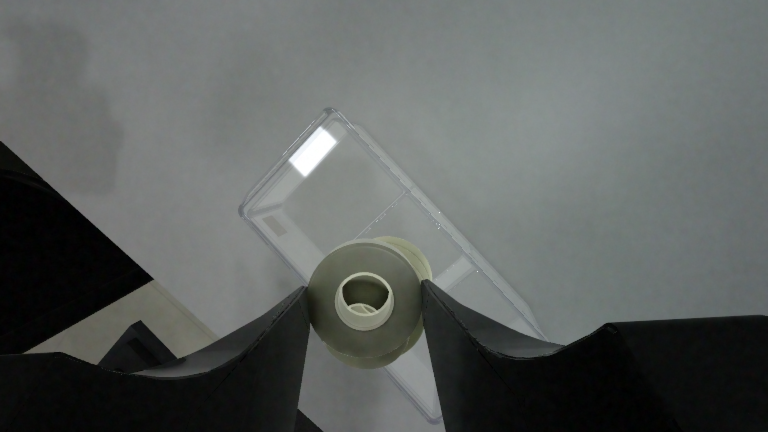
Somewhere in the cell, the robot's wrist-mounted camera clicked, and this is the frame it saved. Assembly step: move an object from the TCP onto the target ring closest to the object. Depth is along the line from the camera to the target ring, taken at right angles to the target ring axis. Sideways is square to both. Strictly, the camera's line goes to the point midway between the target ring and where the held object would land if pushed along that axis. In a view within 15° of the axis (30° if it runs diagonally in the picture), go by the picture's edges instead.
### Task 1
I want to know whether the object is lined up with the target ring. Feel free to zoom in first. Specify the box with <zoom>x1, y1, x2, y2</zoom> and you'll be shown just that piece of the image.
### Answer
<zoom>250, 130, 550, 430</zoom>
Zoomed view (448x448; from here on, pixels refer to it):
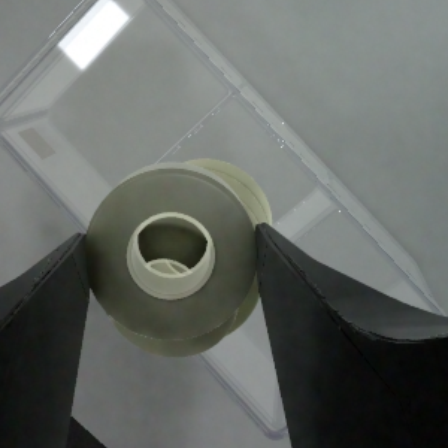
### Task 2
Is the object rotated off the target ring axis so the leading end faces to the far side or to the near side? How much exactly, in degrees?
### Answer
12.6° to the far side
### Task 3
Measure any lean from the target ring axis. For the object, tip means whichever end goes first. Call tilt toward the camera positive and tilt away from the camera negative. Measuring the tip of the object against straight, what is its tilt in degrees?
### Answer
-12.6°
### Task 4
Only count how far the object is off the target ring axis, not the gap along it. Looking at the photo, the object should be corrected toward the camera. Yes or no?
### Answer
No
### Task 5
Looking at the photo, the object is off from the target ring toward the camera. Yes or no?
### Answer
Yes
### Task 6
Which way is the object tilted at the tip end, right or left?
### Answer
Left
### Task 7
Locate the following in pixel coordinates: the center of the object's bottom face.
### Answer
(172, 239)
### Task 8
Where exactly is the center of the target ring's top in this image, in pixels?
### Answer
(166, 293)
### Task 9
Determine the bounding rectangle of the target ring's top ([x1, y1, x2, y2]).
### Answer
[98, 224, 238, 359]
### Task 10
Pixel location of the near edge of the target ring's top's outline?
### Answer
(200, 235)
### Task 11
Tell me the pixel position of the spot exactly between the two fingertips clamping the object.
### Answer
(169, 223)
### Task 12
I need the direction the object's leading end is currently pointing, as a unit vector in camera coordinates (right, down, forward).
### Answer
[-0.02, -0.04, 1.00]
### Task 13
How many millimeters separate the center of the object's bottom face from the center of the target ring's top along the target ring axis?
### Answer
8 mm
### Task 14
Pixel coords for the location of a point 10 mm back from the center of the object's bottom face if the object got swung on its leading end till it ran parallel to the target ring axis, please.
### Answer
(164, 252)
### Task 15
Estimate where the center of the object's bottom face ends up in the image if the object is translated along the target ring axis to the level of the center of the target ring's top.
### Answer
(178, 230)
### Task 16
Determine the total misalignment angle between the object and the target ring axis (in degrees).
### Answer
14.4
